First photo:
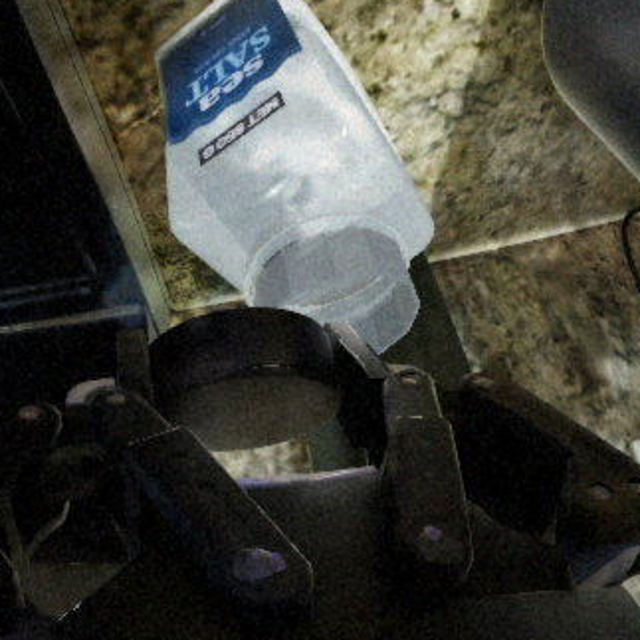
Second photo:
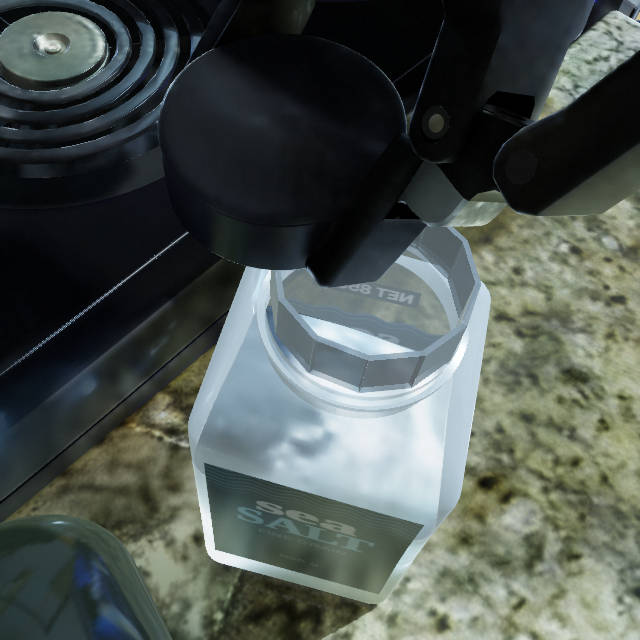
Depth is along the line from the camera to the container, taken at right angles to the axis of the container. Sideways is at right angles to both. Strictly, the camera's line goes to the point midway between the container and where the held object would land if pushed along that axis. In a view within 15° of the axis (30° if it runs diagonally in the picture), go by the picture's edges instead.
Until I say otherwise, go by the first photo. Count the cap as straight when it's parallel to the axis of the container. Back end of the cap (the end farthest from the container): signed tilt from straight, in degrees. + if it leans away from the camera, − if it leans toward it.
4°
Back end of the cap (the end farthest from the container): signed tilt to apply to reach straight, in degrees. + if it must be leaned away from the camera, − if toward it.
-4°
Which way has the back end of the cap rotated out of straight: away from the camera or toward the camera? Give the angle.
Away from the camera, 4°
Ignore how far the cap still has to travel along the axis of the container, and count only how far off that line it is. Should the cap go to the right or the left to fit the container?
It should go to the right.
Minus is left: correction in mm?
32.1 mm
